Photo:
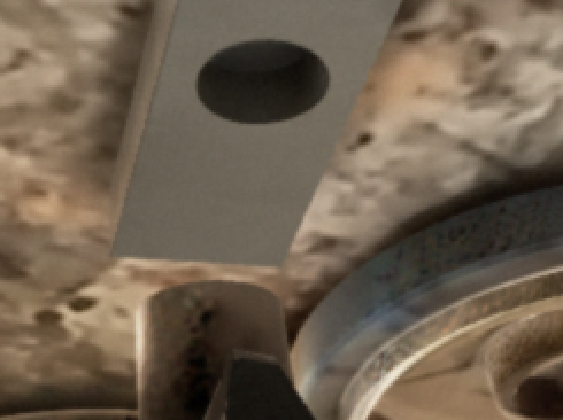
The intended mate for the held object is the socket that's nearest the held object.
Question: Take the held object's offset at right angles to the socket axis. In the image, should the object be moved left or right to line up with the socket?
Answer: Right
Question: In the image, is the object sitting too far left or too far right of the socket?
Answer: Left
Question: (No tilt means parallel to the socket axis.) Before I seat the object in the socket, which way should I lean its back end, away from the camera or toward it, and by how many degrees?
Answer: Toward the camera, by 6.2 degrees.
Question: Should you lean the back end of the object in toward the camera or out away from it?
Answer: toward
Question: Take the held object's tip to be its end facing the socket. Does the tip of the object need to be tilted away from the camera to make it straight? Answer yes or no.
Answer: yes
